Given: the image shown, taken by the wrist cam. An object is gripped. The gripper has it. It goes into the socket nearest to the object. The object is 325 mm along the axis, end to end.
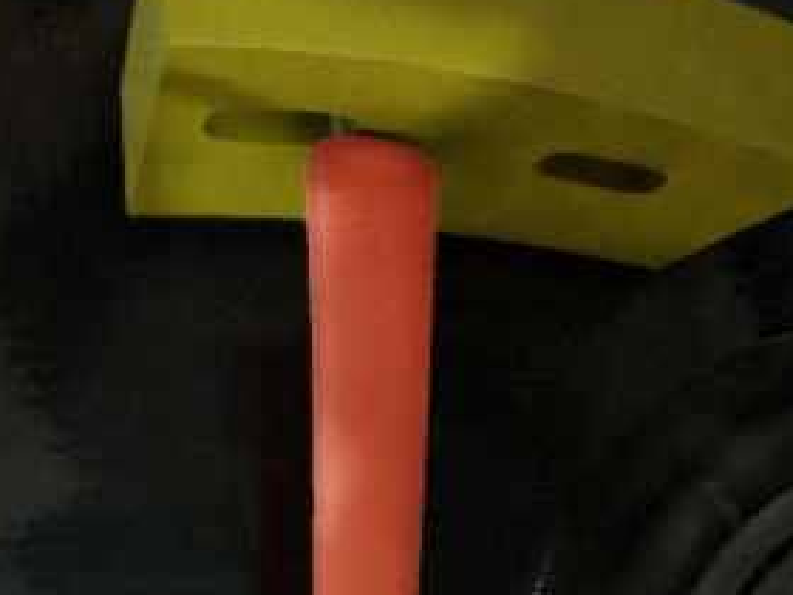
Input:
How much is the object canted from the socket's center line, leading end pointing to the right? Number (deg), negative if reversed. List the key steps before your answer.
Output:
Leading end at [371, 143]
50 mm back along its center line: [369, 435]
If it were straight, that would be at [393, 435]
The difference has a component of 24.2 px to the left
At about 6.81 px/mm, that's 24.2 / 6.81 = 3.6 mm
Its rear end leans asin(3.6 / 50) = 4° that way, so its leading end points to the right
Answer: 4

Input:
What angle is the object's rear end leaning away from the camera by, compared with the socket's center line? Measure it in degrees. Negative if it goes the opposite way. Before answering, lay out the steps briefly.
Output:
If it were straight, the object would be seen about 63° from end-on
It's seen about 63° from end-on
Its rear end leans 63 - 63 = 0°
Answer: 0

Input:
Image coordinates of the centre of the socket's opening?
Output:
[280, 127]

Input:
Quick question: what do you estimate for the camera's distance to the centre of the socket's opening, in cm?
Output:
17.8 cm

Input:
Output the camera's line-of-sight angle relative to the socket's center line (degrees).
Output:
62 degrees

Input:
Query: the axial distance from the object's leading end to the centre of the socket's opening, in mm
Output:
3.8 mm

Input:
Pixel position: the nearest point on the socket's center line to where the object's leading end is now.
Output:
[282, 146]

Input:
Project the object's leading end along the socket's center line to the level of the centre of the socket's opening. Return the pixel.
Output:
[369, 124]
